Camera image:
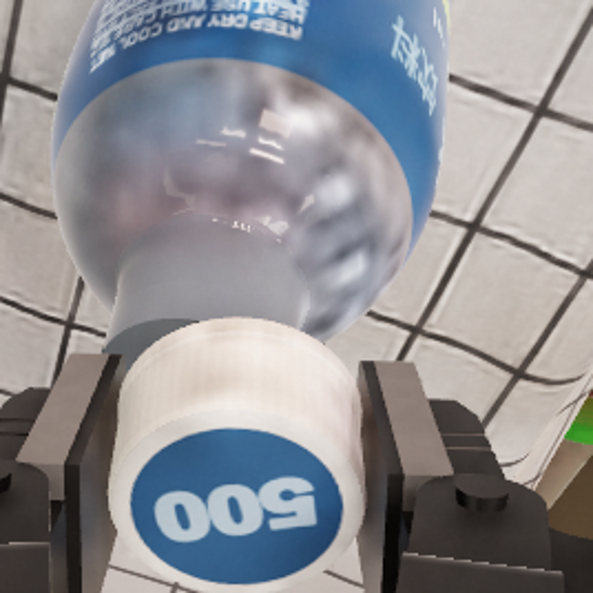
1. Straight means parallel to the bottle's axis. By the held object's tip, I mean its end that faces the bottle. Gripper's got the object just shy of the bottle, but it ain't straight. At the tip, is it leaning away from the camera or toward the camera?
Away

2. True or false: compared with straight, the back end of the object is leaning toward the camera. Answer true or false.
true

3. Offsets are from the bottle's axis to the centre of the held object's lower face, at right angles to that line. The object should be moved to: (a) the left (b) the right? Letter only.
a

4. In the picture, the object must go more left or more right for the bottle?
More left

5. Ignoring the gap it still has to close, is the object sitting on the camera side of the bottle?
Yes

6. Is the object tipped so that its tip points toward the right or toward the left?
Its tip points toward the left.

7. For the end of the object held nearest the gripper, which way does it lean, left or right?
right
